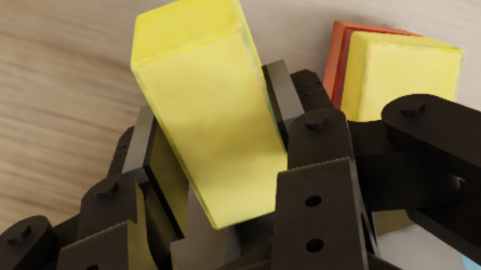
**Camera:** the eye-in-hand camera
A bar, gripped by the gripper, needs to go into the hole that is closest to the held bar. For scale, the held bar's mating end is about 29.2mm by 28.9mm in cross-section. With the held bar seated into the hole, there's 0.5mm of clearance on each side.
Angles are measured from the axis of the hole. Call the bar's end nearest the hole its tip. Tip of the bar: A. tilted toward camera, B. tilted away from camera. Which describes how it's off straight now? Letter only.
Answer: B
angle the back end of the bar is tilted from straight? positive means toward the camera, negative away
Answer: +22°
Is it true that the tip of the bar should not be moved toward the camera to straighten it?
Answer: No
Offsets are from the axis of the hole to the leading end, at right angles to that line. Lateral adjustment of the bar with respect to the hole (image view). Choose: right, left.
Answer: Right
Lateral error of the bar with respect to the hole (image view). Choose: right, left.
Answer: Left
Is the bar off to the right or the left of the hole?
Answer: It's off to the left.
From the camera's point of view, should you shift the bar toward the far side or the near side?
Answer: The near side
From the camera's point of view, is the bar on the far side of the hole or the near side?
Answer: The far side
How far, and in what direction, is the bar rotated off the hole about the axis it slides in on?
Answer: 2 degrees counterclockwise
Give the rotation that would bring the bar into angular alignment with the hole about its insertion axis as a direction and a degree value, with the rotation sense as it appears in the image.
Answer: clockwise 2 deg
